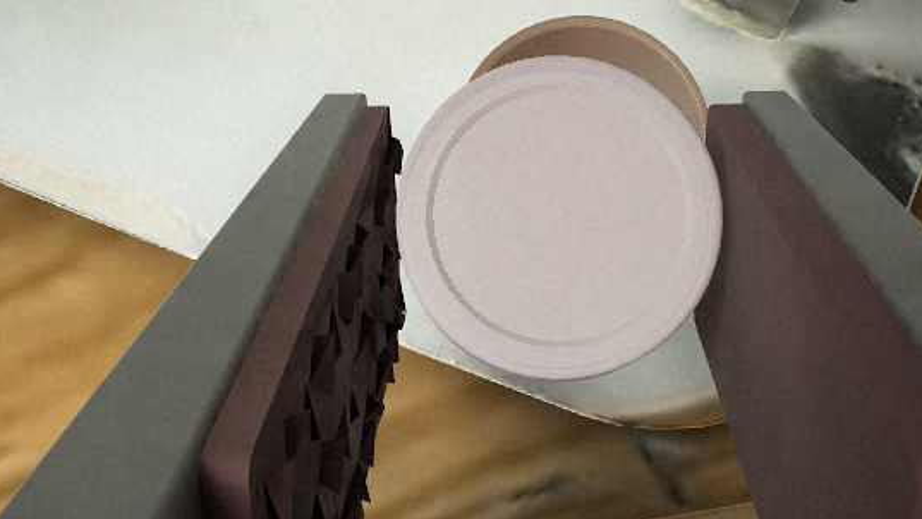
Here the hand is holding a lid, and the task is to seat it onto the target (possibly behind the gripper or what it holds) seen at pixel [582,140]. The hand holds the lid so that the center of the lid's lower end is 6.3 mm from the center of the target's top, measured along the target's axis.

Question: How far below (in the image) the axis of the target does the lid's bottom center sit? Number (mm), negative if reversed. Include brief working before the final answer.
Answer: Bottom at (556, 226), target at (582, 140)
Gap along the axis ≈ 6.3 mm
Pushed straight on, it lands at (552, 238)
Its miss has a component of 97.9 px down in the image
Scale that way ≈ 12.11 px/mm
Offset = 97.9 / 12.11 = 8.1 mm
=> 8.1
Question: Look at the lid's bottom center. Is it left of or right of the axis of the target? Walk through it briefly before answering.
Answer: Bottom at (556, 226), target at (582, 140)
Gap along the axis ≈ 6.3 mm
Pushed straight on, it lands at (552, 238)
Its miss has a component of 30.7 px left
Scale that way ≈ 12.26 px/mm
Offset = 30.7 / 12.26 = 2.5 mm
=> left
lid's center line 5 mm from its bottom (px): (559, 215)
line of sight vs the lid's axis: 9 deg
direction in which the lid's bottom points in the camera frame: [0.01, 0.08, 1.00]
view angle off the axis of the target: 14 deg
